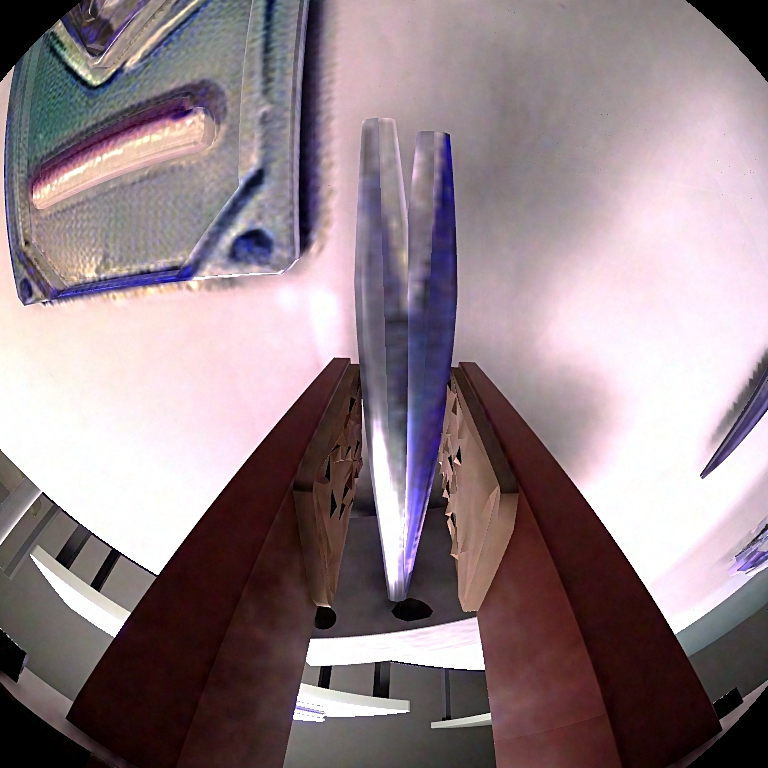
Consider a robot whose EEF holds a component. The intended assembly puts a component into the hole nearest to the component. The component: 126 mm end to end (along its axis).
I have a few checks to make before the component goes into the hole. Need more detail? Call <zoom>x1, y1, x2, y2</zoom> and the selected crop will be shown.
<zoom>320, 530, 460, 670</zoom>
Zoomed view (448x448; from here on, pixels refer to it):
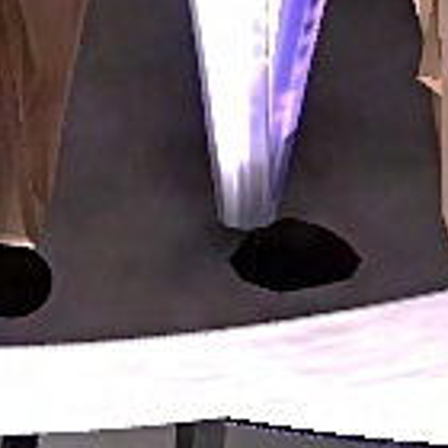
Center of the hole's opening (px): (293, 253)
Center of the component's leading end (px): (247, 217)
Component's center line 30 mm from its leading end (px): (253, 48)
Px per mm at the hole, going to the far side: 8.4
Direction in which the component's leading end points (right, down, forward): [0.01, 0.91, 0.41]
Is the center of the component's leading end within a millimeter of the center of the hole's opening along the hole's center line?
Yes
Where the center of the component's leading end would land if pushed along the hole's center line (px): (247, 218)
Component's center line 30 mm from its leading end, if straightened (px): (253, 69)
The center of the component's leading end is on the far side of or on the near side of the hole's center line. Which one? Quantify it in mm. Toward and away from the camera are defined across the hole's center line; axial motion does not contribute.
Far side, 3.9 mm
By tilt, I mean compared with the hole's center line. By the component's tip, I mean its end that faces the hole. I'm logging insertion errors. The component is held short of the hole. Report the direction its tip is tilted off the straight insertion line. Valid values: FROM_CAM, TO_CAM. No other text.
TO_CAM
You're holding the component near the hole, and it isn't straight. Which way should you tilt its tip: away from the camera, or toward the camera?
away
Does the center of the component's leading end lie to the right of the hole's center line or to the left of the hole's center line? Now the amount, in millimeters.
Left, 5.0 mm
